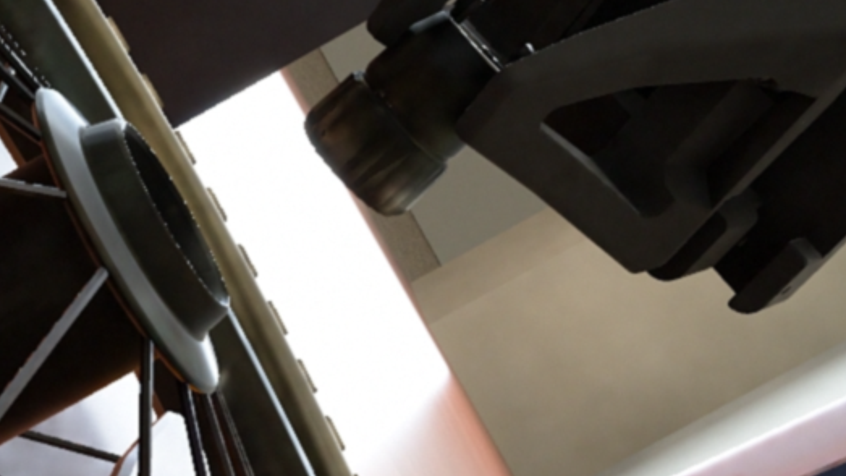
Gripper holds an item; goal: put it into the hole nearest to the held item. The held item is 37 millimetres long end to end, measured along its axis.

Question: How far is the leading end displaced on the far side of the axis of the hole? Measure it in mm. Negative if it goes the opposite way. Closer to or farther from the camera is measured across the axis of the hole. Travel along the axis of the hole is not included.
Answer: +1.0
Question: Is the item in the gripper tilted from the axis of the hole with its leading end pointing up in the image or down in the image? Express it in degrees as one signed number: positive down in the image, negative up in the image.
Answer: +14
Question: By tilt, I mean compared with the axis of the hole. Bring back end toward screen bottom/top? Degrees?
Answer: Toward screen bottom, 14°
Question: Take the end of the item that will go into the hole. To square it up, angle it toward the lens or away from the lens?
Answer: Toward the lens
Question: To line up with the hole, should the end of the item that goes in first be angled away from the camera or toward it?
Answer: toward
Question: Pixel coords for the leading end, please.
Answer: (346, 171)
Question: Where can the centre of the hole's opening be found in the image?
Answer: (176, 214)
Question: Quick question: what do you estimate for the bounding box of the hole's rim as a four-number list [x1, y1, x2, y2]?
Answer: [124, 127, 225, 302]
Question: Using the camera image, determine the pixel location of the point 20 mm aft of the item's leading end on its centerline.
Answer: (432, 91)
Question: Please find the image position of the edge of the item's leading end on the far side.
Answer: (354, 164)
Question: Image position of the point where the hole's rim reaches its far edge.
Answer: (187, 209)
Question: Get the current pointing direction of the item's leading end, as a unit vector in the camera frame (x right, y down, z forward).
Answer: [-0.72, 0.66, 0.21]
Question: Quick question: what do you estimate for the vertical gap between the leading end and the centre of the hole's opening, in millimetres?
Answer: 28.9 mm
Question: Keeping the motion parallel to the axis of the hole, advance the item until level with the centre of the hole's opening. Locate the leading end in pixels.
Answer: (199, 253)
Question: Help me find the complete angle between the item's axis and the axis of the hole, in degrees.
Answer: 16 degrees
